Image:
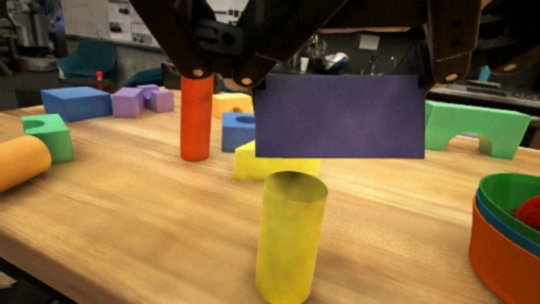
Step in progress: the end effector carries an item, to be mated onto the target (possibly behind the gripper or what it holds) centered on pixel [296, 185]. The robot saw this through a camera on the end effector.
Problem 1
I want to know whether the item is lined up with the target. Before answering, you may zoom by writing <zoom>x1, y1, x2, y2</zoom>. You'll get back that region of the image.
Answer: <zoom>230, 74, 460, 304</zoom>
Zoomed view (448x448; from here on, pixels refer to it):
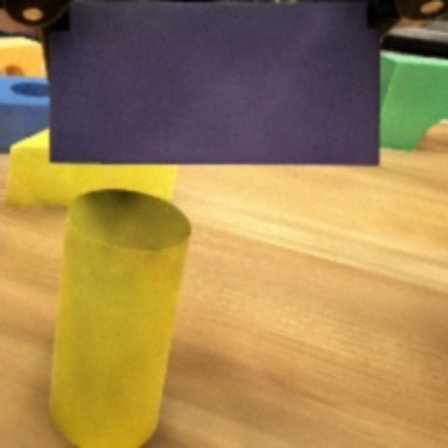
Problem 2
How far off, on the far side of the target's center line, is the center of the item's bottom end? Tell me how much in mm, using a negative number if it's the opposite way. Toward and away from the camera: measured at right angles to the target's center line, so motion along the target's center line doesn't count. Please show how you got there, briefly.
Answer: Lower end at (186, 163), target at (128, 216)
Gap along the axis ≈ 18.8 mm
Pushed straight on, it lands at (176, 219)
Its miss has a component of 4.9 px away from the camera
Scale that way ≈ 1.52 px/mm
Offset = 4.9 / 1.52 = 3.2 mm
Answer: 3.2
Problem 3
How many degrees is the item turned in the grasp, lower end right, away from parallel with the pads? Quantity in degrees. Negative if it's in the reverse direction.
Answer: -1
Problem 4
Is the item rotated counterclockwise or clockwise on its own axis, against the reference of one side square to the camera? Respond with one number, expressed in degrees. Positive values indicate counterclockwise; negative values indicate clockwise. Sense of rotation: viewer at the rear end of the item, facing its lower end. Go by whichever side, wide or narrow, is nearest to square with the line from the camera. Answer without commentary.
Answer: 10
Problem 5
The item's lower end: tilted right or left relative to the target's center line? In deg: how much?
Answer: right, 9°
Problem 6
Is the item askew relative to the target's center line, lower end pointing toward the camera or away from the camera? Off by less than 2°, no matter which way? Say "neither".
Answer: toward
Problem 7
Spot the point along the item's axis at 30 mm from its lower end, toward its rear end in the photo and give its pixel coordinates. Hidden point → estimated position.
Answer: (186, 61)
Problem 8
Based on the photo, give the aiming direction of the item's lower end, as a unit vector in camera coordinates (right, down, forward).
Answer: [0.00, 1.00, 0.00]
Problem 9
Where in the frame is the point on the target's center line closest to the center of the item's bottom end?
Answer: (136, 159)
